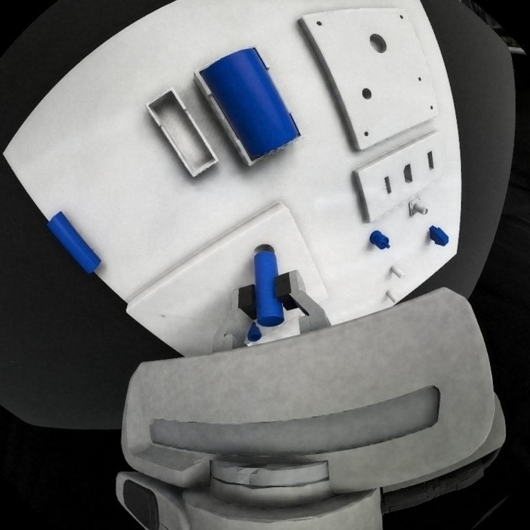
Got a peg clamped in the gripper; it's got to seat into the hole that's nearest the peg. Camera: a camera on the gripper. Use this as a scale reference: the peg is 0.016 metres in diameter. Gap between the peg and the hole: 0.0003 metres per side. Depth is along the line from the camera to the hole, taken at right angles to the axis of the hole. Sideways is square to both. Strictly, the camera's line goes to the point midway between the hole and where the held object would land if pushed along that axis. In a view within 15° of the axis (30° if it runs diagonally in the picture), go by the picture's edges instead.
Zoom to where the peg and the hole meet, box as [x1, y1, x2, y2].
[190, 220, 330, 360]
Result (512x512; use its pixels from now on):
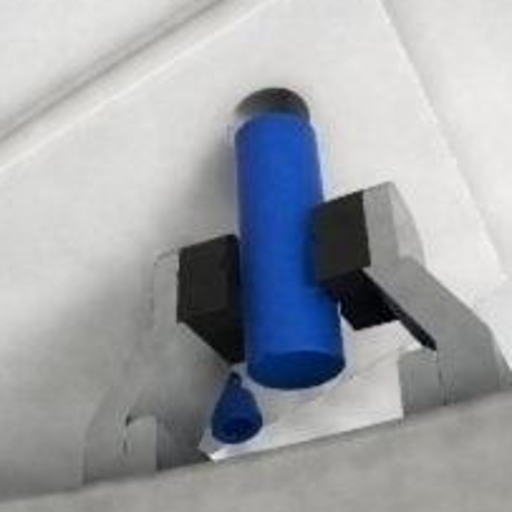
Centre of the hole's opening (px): (269, 125)
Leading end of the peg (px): (274, 139)
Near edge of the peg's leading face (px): (258, 114)
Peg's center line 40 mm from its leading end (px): (291, 322)
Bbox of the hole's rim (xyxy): [228, 88, 309, 161]
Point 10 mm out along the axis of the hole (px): (283, 151)
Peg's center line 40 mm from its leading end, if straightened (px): (343, 267)
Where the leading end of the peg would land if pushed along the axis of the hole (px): (267, 124)
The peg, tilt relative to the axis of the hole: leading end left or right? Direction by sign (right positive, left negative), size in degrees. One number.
17
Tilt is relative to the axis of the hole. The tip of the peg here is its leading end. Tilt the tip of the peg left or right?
Left
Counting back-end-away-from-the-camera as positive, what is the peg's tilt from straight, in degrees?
13 degrees
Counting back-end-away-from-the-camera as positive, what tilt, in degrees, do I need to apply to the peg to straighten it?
-13 degrees
